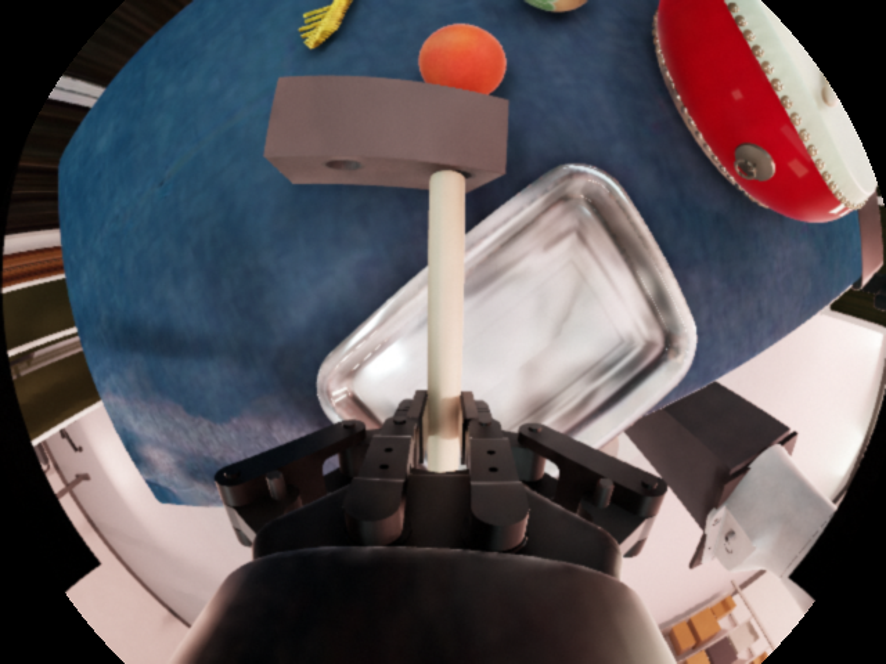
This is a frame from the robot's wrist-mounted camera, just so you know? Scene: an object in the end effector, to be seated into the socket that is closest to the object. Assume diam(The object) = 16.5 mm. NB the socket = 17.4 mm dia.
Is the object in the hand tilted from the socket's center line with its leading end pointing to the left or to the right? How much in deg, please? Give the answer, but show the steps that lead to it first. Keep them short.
Leading end at (447, 173)
50 mm back along its center line: (445, 277)
If it were straight, that would be at (439, 277)
The difference has a component of 6.3 px to the right
At about 2.15 px/mm, that's 6.3 / 2.15 = 2.9 mm
Its tail end leans asin(2.9 / 50) = 3° that way, so its leading end points to the left
So: 3° left

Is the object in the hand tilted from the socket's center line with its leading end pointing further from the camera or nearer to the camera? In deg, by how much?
5° further
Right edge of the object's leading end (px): (463, 174)
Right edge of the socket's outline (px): (472, 176)
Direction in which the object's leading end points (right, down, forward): [0.01, -0.99, -0.16]
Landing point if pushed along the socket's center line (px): (447, 169)
